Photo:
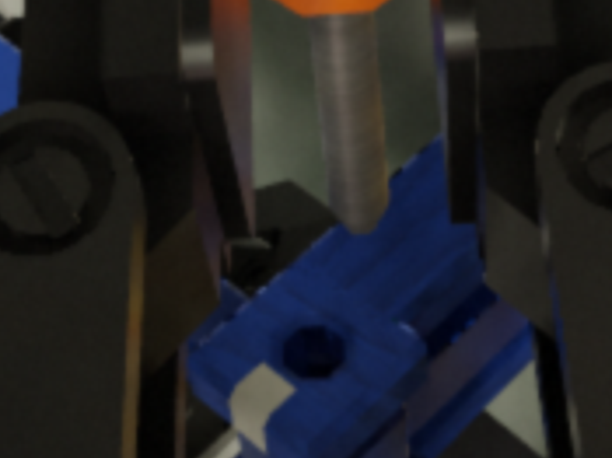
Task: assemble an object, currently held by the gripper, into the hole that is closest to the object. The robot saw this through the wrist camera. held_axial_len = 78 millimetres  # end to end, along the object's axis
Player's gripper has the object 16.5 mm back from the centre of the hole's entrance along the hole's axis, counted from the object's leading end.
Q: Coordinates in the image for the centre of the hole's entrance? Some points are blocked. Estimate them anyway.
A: [312, 345]
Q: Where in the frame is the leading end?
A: [361, 226]
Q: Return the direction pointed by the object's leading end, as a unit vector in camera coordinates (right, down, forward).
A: [0.08, 0.80, 0.60]
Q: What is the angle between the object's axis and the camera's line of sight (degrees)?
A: 40.5°
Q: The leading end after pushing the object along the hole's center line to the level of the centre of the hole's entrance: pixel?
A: [370, 328]
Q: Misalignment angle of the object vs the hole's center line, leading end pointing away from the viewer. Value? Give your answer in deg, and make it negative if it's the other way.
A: -0.8
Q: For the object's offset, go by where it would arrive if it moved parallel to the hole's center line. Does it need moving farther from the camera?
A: No.
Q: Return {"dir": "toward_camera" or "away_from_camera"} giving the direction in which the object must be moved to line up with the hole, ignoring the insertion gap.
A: {"dir": "toward_camera"}
